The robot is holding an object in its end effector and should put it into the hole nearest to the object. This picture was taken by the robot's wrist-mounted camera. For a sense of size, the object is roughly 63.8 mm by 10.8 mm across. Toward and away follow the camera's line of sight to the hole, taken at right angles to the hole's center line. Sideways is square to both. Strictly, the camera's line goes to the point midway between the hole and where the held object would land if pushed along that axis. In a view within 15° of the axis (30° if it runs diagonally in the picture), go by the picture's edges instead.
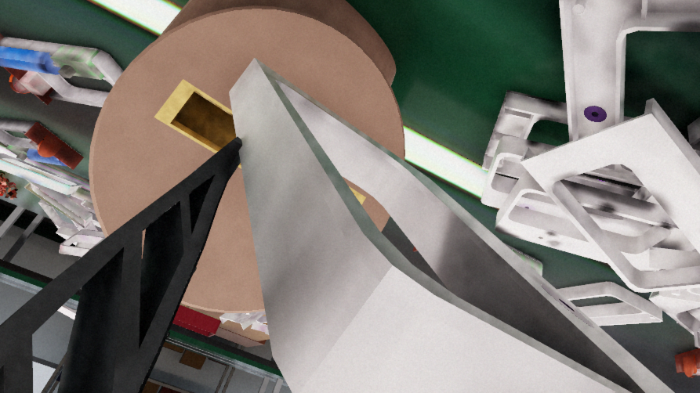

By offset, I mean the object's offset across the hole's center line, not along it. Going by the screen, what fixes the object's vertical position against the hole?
Bring it lower

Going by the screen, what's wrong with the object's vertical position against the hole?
It's high

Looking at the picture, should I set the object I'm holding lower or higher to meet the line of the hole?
lower

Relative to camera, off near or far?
Far

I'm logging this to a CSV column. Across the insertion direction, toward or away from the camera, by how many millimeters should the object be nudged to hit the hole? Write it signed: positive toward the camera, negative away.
5.1

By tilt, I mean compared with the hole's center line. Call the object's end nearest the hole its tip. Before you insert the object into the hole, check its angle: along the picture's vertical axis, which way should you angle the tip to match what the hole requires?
Down

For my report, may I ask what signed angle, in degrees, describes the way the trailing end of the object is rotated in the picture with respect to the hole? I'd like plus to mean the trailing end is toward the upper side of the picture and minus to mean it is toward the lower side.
-12°
